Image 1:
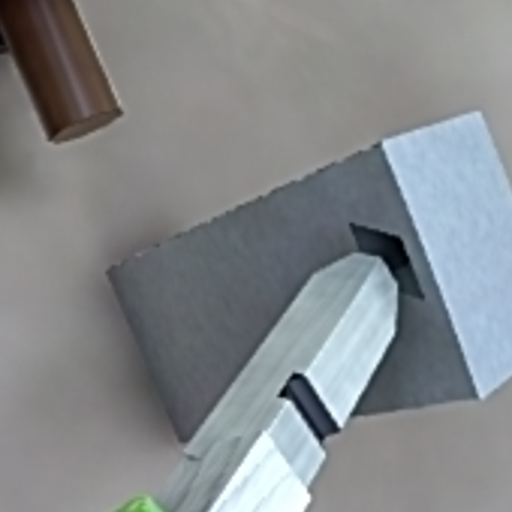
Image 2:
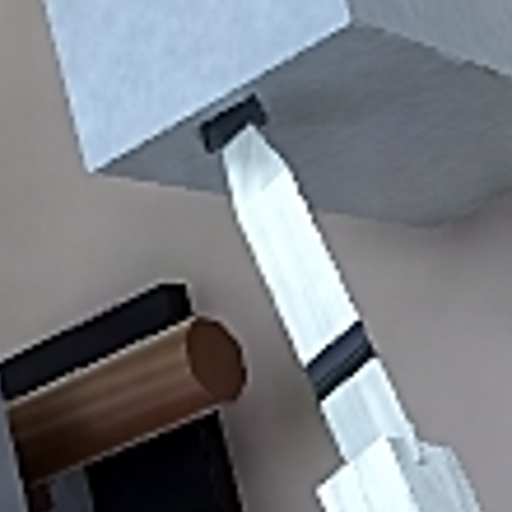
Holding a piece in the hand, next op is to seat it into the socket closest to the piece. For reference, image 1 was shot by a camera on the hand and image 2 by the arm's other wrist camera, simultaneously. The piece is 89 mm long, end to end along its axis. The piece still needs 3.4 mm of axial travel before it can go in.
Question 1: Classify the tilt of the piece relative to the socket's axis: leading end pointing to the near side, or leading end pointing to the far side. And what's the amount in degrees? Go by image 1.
8 degrees to the far side

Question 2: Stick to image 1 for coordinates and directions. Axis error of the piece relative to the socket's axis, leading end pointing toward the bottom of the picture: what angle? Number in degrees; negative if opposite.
-17
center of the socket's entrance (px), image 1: [386, 260]
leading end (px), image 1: [376, 268]
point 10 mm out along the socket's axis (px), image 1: [354, 276]
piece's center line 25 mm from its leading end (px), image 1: [326, 346]
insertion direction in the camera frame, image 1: [0.73, -0.42, 0.54]
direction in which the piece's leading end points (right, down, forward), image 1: [0.49, -0.63, 0.61]
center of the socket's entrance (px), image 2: [231, 125]
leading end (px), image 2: [240, 145]
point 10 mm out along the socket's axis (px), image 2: [248, 189]
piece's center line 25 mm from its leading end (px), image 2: [302, 281]
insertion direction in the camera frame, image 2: [-0.27, -0.94, 0.20]
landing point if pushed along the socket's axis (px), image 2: [234, 123]
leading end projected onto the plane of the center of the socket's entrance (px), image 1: [387, 263]

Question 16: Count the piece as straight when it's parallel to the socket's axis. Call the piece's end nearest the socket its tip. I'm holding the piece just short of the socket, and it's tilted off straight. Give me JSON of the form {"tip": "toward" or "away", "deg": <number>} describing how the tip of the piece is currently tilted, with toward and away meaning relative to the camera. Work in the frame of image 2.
{"tip": "away", "deg": 18}

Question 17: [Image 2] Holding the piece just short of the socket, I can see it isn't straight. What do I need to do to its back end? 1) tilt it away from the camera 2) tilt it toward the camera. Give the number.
1
